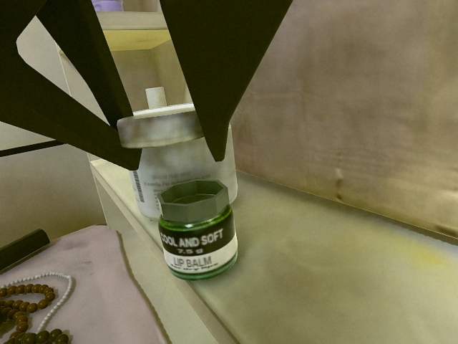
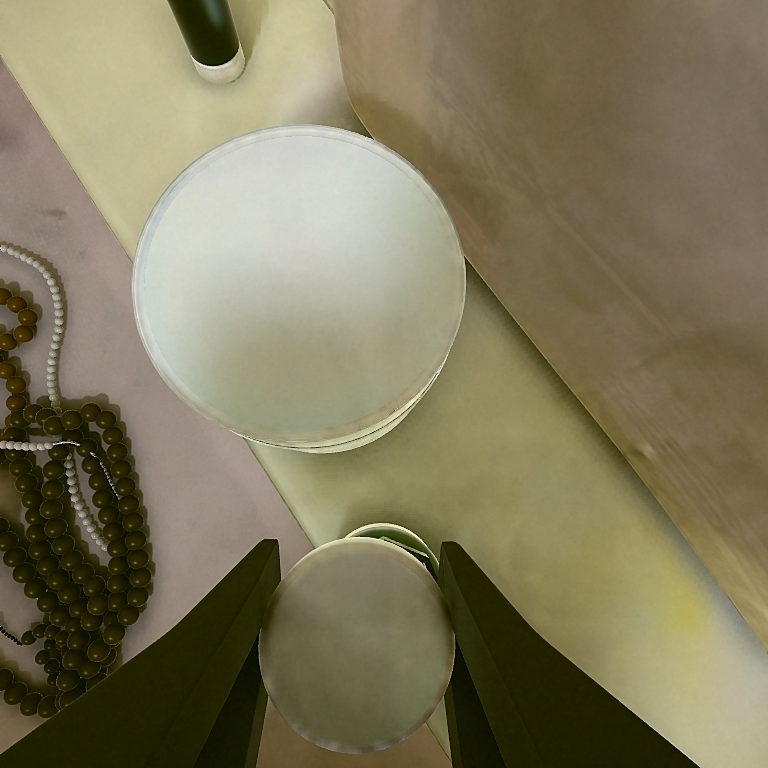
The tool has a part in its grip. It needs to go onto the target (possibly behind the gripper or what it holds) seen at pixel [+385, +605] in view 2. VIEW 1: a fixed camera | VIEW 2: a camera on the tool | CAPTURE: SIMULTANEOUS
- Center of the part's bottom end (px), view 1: (168, 138)
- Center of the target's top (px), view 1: (191, 191)
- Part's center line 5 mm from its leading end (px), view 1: (165, 124)
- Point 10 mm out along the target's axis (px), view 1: (187, 166)
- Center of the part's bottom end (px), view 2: (358, 631)
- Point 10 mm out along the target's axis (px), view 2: (386, 617)
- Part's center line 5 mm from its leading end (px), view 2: (357, 639)
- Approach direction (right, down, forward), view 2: [-0.03, 0.16, 0.99]
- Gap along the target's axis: 21.1 mm
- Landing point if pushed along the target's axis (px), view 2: (359, 603)
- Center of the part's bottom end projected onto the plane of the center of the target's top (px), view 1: (177, 192)

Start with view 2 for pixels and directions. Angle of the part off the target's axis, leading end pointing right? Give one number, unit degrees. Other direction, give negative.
1

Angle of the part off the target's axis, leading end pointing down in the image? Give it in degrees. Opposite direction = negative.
1

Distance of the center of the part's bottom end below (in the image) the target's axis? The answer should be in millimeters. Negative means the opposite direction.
-0.3
